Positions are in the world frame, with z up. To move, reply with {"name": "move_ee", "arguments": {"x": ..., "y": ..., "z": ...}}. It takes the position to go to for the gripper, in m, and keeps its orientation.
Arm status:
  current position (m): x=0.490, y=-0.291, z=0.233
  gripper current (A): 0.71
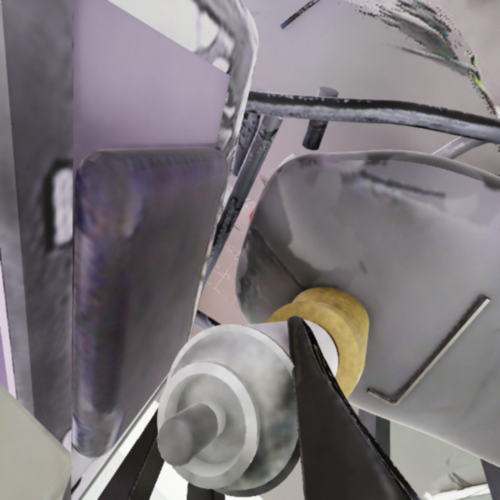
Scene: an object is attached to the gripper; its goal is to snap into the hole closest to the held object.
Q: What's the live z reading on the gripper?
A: 0.233 m
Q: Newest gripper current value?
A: 0.71 A
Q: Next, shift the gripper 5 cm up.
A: {"name": "move_ee", "arguments": {"x": 0.490, "y": -0.291, "z": 0.283}}
